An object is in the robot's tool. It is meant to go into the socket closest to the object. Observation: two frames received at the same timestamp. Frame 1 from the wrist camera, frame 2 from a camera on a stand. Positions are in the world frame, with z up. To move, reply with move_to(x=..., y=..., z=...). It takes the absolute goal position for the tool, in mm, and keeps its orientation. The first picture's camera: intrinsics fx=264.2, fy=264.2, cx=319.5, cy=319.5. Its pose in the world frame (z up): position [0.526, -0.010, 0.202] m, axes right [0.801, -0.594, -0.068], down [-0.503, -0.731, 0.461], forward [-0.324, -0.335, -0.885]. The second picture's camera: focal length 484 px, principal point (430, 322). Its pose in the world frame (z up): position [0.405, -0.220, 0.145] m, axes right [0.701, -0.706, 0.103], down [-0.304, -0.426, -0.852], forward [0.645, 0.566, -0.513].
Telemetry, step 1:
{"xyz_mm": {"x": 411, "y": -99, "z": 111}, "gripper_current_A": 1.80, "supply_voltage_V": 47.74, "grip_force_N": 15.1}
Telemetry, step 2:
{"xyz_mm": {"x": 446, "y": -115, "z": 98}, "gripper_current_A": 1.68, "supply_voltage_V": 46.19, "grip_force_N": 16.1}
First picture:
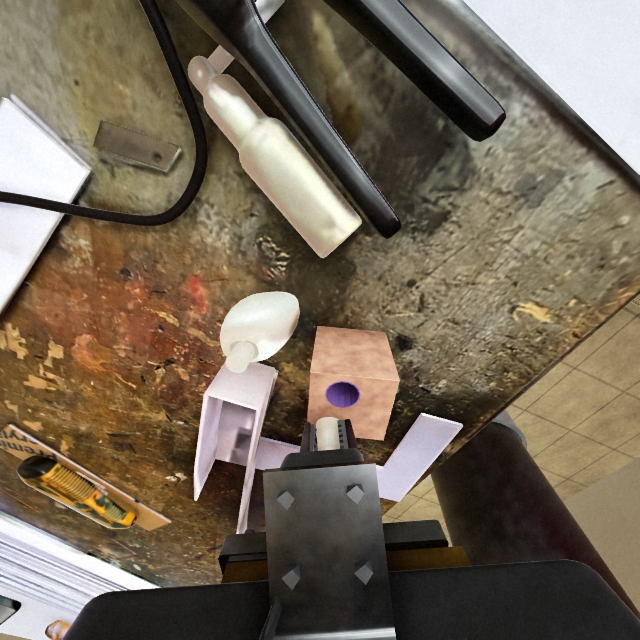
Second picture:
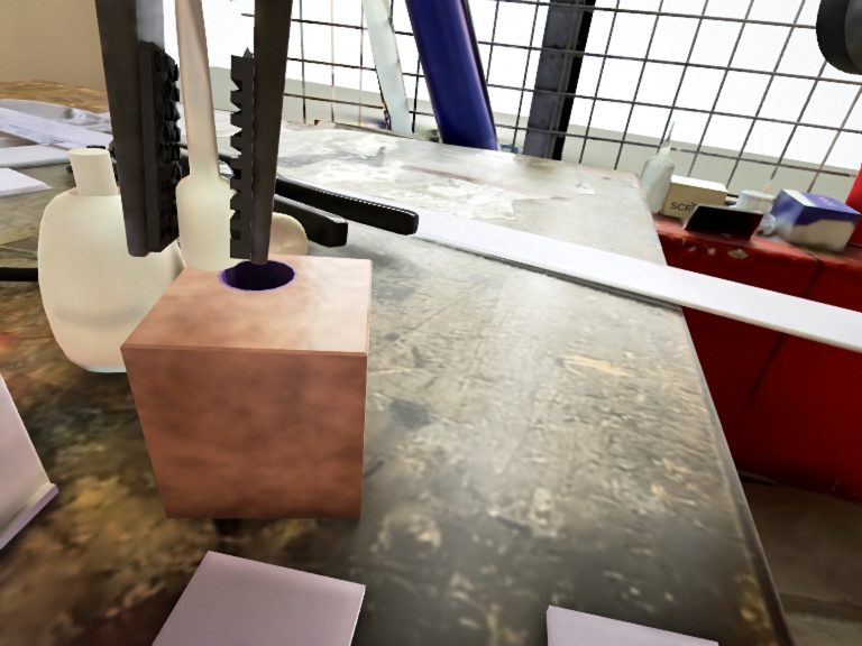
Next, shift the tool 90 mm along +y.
move_to(x=446, y=-25, z=98)

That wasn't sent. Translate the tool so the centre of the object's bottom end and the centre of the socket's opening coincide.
move_to(x=459, y=-111, z=87)

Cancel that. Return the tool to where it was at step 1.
move_to(x=411, y=-99, z=111)

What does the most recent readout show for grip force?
16.1 N
